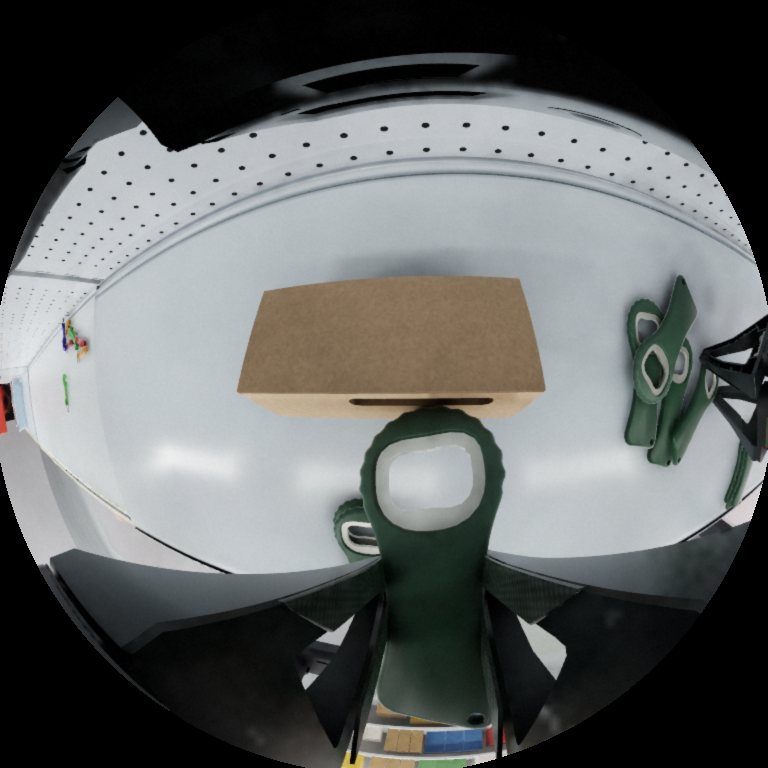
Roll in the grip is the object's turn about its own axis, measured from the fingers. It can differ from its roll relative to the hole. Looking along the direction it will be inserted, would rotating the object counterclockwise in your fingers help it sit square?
No
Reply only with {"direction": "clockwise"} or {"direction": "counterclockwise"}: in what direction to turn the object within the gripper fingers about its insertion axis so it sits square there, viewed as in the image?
{"direction": "clockwise"}
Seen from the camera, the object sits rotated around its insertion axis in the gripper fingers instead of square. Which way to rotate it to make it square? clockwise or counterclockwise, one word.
clockwise
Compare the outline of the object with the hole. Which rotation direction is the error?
Counterclockwise
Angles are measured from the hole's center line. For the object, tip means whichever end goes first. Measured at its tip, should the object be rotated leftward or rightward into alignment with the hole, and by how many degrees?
Rightward, 6°
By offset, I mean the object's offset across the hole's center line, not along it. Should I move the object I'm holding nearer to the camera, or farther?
I should move it nearer.
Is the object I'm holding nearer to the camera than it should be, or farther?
It's farther than it should be.
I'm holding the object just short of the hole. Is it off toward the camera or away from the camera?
It's off away from the camera.
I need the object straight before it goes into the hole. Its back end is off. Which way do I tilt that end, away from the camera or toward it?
Away from the camera.
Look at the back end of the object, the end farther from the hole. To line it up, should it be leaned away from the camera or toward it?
Away
